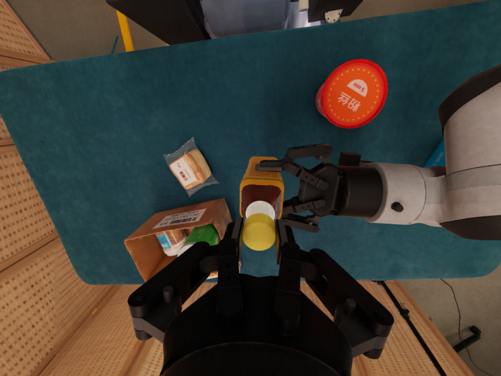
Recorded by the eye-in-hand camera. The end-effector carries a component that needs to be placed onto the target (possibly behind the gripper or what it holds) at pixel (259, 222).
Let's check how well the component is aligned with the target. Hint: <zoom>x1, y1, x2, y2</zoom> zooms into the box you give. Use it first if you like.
<zoom>210, 170, 310, 270</zoom>
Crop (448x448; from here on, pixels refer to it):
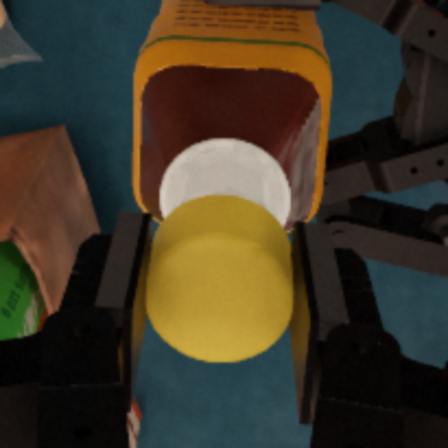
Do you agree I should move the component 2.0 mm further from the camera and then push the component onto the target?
Yes. It's already straight, so go ahead.
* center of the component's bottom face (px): [221, 257]
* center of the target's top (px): [222, 234]
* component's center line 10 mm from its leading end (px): [219, 282]
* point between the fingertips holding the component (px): [219, 272]
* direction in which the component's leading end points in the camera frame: [0.07, -0.35, 0.93]
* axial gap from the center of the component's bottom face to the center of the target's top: 13.2 mm
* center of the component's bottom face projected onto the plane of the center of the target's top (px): [223, 227]
